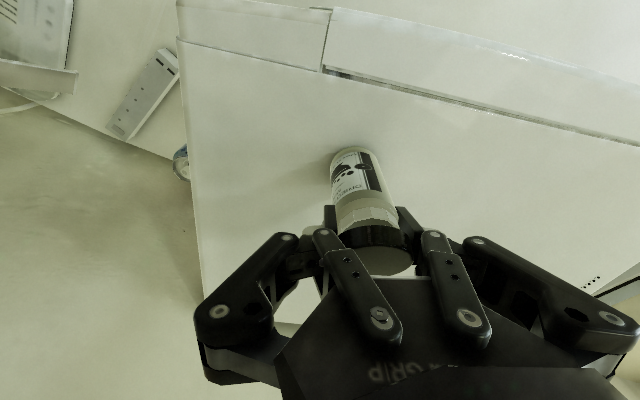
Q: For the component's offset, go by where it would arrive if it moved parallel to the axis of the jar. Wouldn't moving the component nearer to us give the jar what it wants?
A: No
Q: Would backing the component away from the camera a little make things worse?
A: No
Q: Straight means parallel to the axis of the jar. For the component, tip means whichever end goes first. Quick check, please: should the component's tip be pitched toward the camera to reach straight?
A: No
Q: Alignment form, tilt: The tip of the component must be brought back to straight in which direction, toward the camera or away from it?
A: The tip must be brought back 14.2° away from the camera.
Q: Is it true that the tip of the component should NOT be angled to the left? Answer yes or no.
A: no
